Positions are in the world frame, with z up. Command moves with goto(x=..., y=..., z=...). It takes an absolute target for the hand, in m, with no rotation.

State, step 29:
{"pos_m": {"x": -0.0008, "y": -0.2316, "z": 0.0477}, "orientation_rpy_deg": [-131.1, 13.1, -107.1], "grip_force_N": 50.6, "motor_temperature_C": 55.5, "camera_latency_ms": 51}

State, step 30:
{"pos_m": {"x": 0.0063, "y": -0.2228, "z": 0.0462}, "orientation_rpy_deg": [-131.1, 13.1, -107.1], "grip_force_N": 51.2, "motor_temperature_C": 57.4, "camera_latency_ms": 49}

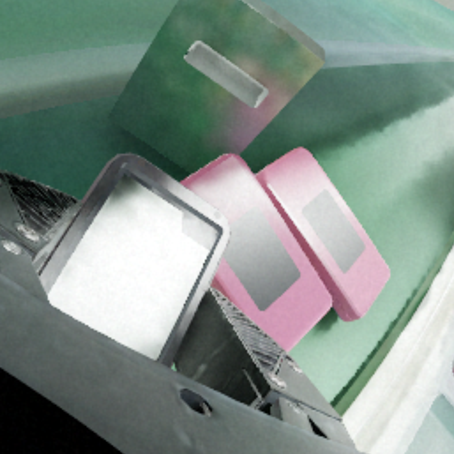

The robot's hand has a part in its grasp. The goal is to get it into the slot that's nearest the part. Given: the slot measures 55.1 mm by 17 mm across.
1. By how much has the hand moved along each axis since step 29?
{"x": 0.0071, "y": 0.0088, "z": -0.0015}
